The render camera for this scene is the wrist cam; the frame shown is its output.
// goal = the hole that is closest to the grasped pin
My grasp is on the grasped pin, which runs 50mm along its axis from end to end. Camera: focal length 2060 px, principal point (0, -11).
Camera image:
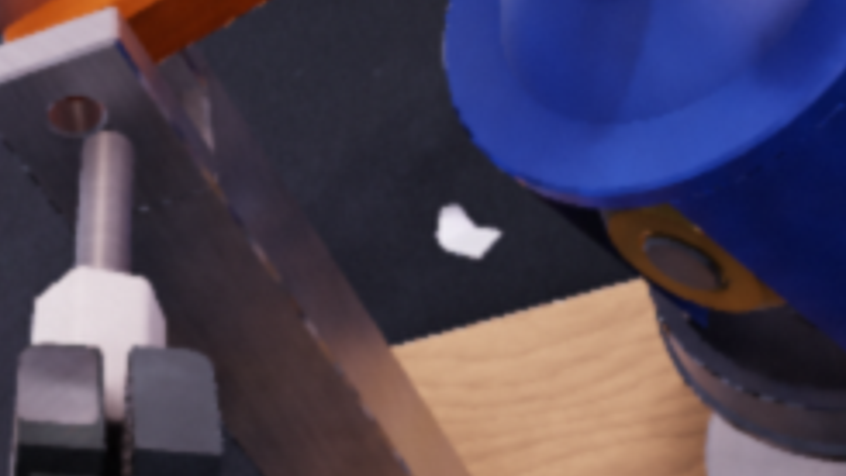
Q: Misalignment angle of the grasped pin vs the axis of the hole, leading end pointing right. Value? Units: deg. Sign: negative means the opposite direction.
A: 3

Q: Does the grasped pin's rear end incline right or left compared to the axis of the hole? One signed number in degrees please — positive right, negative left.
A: -3

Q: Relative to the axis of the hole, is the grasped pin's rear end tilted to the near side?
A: Yes

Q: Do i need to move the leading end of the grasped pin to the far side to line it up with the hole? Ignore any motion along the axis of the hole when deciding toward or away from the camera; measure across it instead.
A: No

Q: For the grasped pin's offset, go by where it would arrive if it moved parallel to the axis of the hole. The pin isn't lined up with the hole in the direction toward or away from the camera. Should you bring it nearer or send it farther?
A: Nearer

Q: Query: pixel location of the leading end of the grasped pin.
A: (108, 146)

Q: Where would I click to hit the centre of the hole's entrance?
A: (75, 116)

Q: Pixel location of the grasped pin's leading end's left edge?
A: (82, 146)

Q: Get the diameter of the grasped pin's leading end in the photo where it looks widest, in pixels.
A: 51 px

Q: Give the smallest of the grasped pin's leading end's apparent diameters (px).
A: 39 px

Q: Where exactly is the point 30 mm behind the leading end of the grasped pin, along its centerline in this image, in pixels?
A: (99, 322)

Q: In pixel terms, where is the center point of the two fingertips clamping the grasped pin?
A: (106, 411)

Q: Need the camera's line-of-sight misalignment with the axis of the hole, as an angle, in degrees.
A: 49°

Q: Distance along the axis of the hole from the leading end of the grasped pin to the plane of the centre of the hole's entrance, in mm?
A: 3.2 mm

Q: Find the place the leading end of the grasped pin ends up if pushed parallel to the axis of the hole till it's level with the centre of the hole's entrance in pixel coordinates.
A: (107, 126)

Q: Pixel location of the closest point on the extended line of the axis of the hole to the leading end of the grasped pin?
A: (76, 136)

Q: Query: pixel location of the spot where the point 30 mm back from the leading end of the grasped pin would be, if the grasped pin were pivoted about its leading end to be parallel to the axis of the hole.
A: (116, 357)
